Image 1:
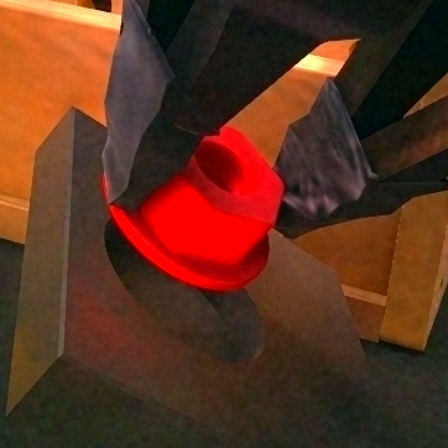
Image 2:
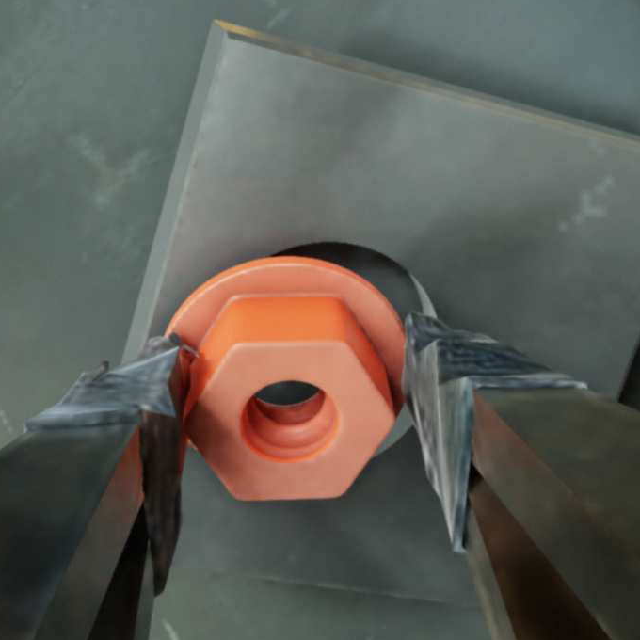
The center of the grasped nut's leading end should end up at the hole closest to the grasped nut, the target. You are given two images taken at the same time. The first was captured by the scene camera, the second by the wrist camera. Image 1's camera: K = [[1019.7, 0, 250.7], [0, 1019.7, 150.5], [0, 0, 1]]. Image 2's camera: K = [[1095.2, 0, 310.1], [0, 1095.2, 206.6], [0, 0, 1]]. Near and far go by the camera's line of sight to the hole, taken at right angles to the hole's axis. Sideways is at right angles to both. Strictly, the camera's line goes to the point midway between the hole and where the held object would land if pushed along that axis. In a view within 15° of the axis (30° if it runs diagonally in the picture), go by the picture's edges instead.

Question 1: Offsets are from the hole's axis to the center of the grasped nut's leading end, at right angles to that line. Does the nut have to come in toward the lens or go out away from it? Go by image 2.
out
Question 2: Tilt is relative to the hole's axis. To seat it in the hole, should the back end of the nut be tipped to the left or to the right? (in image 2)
right
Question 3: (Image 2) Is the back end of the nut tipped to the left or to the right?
left
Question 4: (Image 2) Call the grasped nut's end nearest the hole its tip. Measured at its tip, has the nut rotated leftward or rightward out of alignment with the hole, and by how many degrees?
Rightward, 10.8°
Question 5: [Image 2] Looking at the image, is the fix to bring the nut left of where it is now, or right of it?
The fix is to bring it right.
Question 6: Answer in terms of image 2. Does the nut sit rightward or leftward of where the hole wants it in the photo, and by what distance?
Leftward, 4.8 mm
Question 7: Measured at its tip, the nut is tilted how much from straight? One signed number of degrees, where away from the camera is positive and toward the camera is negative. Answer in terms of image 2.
-3.8°
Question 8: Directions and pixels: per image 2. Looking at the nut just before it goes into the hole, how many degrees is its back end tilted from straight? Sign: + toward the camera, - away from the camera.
-3.8°
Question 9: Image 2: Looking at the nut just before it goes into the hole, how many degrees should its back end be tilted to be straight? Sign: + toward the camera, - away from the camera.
+3.8°
